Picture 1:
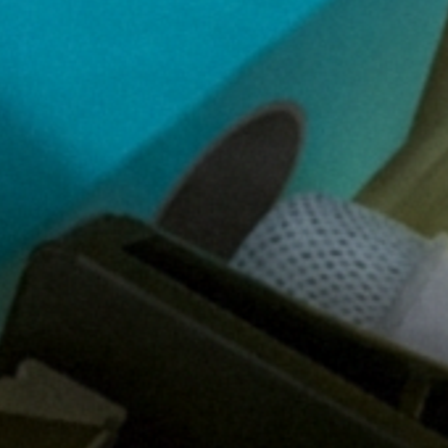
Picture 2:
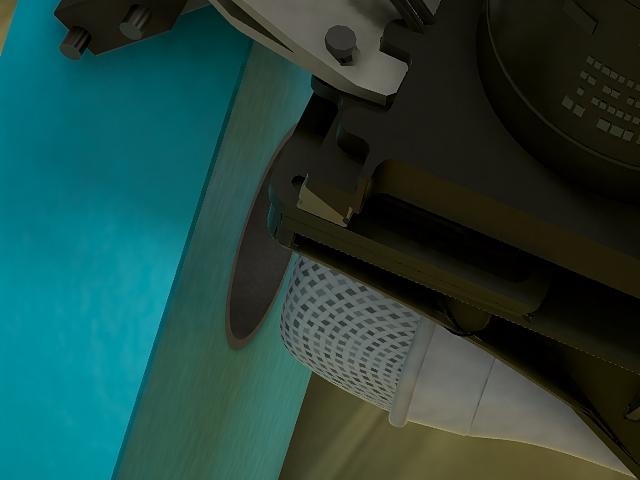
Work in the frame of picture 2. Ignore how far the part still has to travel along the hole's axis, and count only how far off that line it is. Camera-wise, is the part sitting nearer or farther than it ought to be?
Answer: nearer
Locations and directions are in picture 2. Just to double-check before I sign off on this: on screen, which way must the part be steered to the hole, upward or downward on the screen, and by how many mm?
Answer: Upward, 3.9 mm
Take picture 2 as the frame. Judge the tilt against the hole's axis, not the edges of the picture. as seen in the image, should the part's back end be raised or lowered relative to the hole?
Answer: it should be raised.
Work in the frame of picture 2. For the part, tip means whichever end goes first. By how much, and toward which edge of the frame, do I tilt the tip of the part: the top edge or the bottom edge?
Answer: 3° toward the bottom edge
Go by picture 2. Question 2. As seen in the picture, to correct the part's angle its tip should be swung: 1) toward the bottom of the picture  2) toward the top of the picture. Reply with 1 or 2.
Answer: 1
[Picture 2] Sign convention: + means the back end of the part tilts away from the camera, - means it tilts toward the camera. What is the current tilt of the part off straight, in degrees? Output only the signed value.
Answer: +5
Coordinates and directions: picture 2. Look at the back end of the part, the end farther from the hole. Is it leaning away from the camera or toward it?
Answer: Away
